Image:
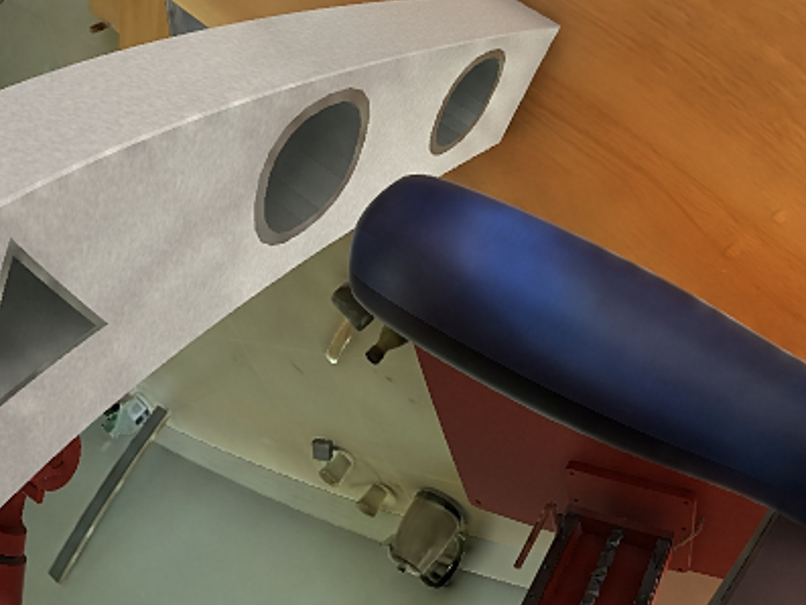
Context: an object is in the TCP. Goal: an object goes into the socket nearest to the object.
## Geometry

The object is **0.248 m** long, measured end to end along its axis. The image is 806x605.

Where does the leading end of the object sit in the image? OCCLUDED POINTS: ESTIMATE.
(367, 226)

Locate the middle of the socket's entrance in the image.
(313, 168)

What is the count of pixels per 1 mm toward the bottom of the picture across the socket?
4.3

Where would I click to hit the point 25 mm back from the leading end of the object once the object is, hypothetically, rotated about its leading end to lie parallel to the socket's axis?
(471, 298)

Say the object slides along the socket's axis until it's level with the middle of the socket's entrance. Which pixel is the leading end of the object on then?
(272, 158)

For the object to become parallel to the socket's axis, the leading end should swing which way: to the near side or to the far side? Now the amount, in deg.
0°

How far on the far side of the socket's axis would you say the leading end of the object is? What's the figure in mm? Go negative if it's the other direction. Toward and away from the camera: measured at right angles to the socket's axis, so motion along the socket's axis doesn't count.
-18

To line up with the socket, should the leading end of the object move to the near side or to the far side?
Far side
